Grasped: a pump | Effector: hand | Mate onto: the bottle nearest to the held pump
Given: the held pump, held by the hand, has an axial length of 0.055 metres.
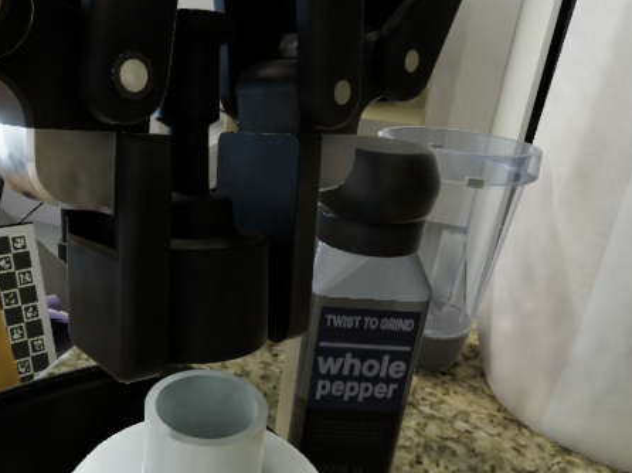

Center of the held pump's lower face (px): [191, 338]
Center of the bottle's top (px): [206, 403]
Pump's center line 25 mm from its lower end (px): [190, 202]
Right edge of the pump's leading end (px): [267, 337]
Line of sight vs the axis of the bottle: 54 deg
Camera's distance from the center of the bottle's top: 11.5 cm
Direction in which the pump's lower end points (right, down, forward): [0.00, 0.98, 0.21]
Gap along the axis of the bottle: 15 mm
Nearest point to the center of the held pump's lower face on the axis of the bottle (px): [211, 338]
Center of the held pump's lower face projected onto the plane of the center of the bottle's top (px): [188, 404]

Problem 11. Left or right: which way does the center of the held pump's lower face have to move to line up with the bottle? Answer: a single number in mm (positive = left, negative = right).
-4

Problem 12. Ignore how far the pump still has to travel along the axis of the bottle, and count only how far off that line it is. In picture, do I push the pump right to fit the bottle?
Yes

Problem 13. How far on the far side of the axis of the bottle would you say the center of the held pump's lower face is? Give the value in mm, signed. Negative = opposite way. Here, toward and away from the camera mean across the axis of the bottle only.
0

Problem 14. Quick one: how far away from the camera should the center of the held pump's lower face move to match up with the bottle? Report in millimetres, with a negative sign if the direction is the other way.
0

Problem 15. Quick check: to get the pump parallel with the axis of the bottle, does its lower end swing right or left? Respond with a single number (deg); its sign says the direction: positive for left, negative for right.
4

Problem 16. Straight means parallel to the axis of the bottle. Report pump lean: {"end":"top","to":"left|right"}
{"end":"top","to":"left"}

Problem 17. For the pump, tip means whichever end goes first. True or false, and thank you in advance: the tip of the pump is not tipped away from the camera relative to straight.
True

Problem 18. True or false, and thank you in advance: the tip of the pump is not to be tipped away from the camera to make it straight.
False
